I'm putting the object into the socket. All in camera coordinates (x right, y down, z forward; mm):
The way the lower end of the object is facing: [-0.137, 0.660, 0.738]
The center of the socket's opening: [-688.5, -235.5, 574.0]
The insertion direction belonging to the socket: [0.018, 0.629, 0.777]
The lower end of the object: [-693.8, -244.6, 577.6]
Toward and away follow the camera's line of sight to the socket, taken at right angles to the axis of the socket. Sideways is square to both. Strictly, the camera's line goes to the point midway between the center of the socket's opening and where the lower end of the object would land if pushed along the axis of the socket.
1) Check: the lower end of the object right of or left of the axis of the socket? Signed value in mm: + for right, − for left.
+4.1

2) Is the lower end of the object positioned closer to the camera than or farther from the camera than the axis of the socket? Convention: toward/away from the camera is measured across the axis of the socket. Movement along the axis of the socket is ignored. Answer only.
farther

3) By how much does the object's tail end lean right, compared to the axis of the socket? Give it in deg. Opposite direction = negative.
+8
